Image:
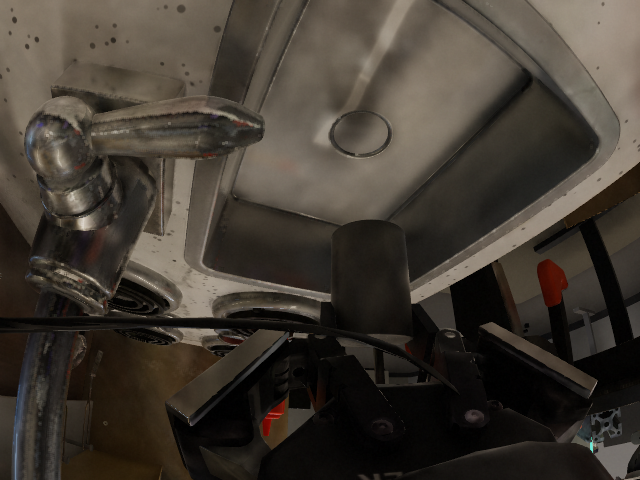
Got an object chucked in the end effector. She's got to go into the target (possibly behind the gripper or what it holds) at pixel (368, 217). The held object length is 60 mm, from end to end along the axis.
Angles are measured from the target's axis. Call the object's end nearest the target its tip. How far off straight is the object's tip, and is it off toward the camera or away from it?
3°, toward the camera
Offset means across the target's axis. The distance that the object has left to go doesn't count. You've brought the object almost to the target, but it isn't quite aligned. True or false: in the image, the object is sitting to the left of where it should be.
True
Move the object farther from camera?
No
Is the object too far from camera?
Yes
